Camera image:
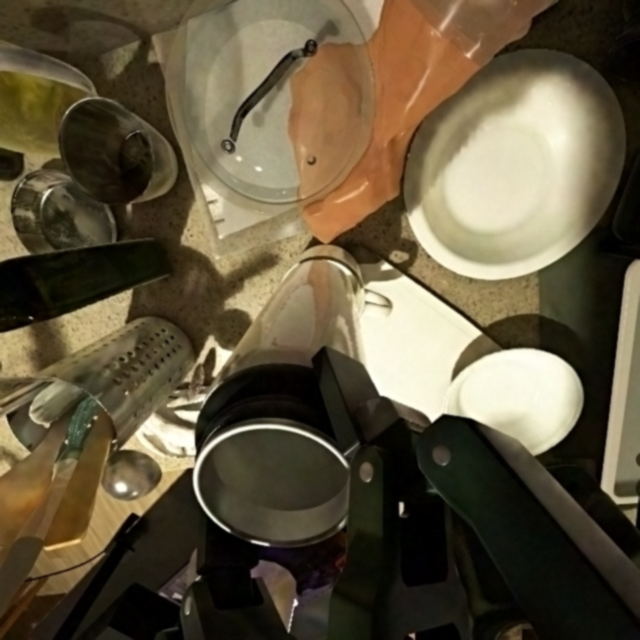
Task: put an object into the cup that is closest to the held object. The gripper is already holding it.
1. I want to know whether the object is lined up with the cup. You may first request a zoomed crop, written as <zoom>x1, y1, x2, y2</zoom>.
<zoom>130, 190, 480, 540</zoom>
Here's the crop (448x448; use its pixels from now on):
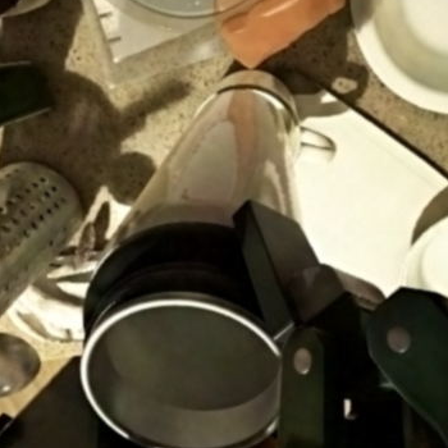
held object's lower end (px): (239, 135)
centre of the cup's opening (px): (245, 140)
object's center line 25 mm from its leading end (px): (237, 145)
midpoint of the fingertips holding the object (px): (186, 277)
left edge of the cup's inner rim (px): (195, 127)
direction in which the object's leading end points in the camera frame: [0.05, -0.36, 0.93]
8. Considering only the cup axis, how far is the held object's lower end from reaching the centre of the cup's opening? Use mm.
Unclear from this far: roughly 21 to 56 mm. A closer look would help.
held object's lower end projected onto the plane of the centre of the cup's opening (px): (242, 126)
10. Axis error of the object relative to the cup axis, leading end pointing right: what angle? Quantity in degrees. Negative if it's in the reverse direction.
-1.0
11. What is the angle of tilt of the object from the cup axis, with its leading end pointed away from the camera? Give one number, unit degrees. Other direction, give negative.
-0.9
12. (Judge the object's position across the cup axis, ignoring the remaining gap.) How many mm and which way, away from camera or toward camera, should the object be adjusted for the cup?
11.4 mm away from the camera.
